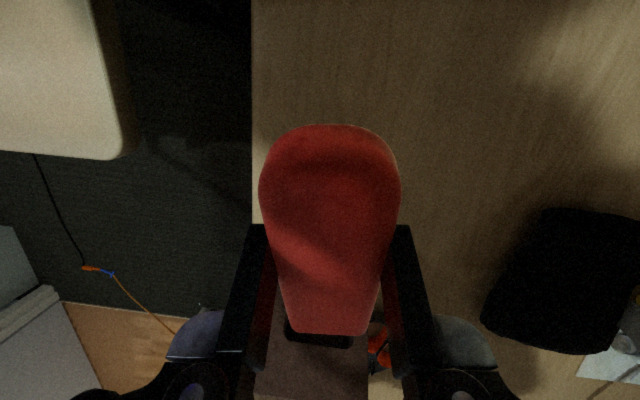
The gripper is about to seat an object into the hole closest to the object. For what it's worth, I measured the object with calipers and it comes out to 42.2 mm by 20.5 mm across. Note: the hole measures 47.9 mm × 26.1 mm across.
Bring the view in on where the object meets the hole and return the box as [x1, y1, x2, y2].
[200, 20, 570, 390]
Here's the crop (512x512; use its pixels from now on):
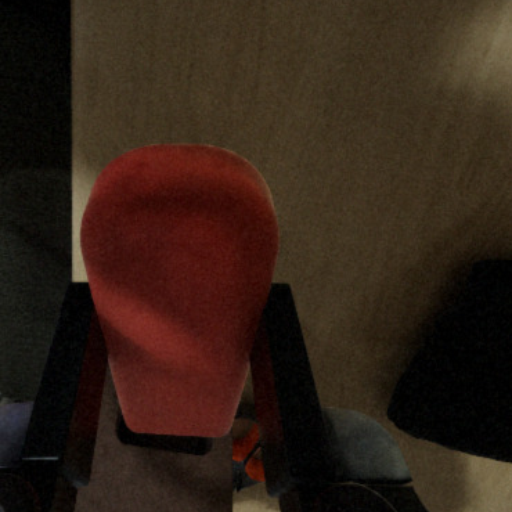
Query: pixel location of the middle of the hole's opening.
(165, 419)
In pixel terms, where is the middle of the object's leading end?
(178, 407)
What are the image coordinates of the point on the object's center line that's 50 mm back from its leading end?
(178, 348)
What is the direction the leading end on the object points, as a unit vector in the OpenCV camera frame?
[0.02, 0.69, 0.72]
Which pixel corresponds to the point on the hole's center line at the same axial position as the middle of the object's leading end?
(171, 400)
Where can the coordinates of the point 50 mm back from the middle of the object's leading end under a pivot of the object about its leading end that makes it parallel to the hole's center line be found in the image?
(194, 365)
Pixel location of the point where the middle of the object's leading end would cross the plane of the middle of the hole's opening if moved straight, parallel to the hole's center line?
(171, 425)
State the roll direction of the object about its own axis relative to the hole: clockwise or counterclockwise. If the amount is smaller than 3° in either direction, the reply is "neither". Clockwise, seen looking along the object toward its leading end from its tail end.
counterclockwise
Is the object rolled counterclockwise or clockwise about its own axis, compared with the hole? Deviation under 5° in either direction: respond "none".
none
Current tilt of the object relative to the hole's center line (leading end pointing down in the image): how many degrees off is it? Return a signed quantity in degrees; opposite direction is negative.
6
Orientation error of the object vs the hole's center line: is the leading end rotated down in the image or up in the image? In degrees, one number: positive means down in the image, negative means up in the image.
6
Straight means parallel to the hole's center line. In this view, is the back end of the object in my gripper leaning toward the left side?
Yes
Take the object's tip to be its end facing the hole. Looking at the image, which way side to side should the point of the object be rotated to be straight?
Left
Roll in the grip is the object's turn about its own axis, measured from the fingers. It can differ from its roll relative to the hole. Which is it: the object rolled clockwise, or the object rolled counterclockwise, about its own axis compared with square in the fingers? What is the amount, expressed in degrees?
clockwise, 1°
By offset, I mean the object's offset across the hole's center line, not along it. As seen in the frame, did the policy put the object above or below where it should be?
Below
